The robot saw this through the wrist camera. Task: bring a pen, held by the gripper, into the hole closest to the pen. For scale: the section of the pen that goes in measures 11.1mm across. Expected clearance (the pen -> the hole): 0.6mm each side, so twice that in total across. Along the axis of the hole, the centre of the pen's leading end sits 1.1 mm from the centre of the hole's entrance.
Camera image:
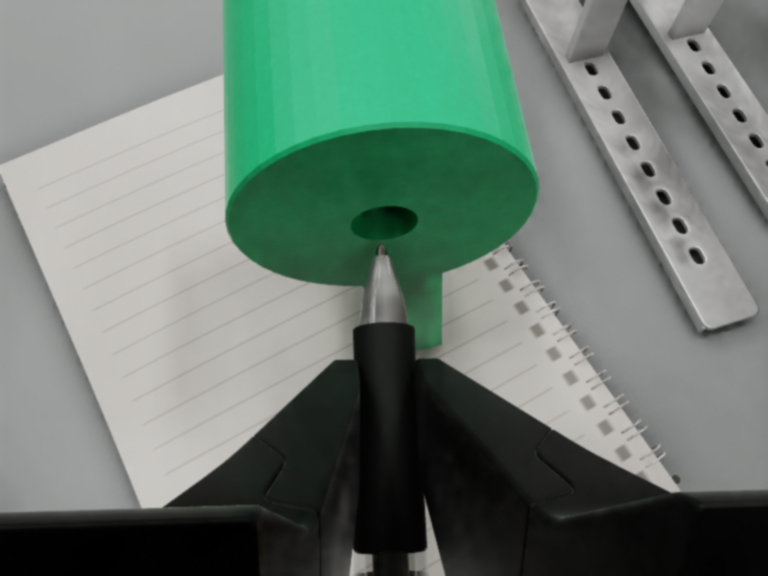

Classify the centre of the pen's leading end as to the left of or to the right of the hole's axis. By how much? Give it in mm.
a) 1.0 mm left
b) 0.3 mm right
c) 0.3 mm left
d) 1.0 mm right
a
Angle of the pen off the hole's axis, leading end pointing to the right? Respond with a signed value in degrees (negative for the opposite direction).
+5
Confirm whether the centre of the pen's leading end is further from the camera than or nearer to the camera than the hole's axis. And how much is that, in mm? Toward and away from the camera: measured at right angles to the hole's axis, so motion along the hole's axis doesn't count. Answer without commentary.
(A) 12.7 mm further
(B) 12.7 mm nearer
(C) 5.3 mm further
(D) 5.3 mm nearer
C
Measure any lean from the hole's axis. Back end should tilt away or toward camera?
toward
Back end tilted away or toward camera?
away
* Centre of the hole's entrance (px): (384, 223)
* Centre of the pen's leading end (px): (381, 243)
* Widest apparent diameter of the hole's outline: 68 px
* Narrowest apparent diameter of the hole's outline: 33 px
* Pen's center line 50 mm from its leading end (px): (389, 528)
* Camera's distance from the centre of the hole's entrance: 11.4 cm
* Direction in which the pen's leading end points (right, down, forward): [-0.03, -0.95, 0.31]
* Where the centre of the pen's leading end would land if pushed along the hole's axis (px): (380, 238)
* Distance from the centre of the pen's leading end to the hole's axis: 5.4 mm
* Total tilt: 7 degrees
